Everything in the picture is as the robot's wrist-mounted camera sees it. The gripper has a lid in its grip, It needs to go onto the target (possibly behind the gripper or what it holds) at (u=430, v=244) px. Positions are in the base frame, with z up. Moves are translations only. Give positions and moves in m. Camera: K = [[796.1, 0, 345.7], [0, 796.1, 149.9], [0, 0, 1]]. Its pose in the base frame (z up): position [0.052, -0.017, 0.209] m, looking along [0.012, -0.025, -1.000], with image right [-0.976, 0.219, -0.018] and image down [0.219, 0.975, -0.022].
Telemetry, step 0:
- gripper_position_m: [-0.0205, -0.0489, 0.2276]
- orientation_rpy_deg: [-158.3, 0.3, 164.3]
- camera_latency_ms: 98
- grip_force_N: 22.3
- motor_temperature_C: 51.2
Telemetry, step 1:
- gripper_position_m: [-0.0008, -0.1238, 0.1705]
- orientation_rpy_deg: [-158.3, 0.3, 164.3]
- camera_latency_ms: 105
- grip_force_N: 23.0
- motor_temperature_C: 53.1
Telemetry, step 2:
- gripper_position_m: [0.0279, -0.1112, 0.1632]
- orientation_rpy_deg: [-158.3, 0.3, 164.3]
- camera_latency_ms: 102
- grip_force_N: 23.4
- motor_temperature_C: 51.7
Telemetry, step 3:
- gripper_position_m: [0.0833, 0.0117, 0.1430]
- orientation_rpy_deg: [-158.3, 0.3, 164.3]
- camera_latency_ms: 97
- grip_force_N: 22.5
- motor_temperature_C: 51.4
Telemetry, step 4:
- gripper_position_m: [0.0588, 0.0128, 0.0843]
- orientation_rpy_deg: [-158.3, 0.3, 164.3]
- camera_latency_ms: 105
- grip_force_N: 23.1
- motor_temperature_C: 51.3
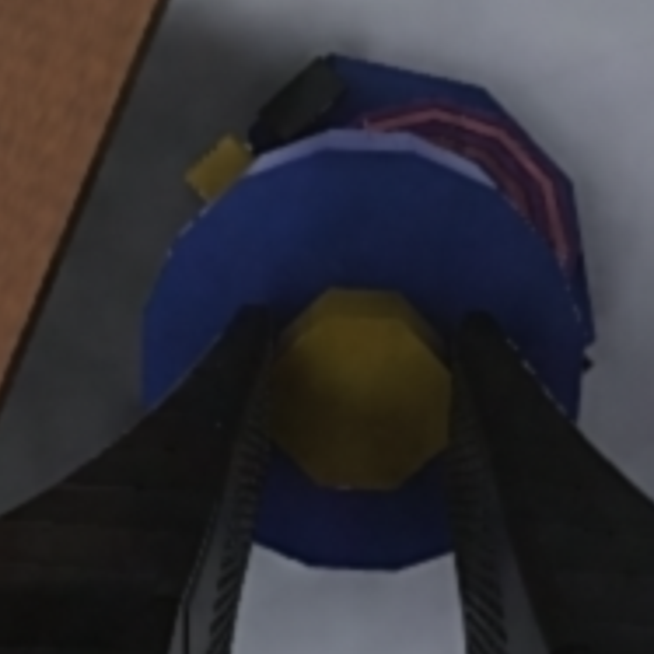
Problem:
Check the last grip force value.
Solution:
23.1 N

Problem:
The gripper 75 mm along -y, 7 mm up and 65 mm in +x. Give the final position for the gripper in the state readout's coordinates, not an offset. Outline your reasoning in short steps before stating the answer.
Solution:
Now at [0.0588, 0.0128, 0.0843]
Move by [0.0650, -0.0750, 0.0070]
x: 0.0588 + 0.0650 = 0.1238
y: 0.0128 - 0.0750 = -0.0622
z: 0.0843 + 0.0070 = 0.0913
=> [0.1238, -0.0622, 0.0913]

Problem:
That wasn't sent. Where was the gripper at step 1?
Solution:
[-0.0008, -0.1238, 0.1705]

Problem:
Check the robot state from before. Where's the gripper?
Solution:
[0.0588, 0.0128, 0.0843]
